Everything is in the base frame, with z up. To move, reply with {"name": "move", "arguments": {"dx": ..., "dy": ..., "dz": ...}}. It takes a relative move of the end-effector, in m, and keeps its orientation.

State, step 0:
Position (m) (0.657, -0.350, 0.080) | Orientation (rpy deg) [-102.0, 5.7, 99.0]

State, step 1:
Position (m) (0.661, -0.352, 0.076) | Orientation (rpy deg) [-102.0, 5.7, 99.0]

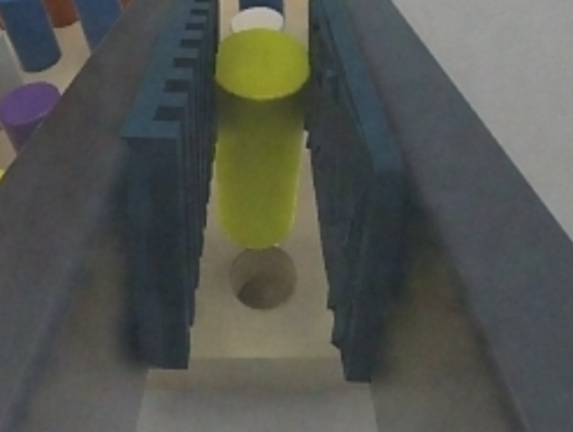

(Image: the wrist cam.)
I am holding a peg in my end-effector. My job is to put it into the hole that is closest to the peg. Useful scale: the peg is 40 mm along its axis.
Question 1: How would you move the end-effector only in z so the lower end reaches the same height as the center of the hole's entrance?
{"name": "move", "arguments": {"dx": 0.000, "dy": 0.000, "dz": -0.021}}

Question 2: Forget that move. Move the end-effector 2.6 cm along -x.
{"name": "move", "arguments": {"dx": -0.026, "dy": 0.000, "dz": 0.000}}

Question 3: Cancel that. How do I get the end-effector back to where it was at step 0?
{"name": "move", "arguments": {"dx": -0.004, "dy": 0.002, "dz": 0.004}}

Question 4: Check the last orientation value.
[-102.0, 5.7, 99.0]
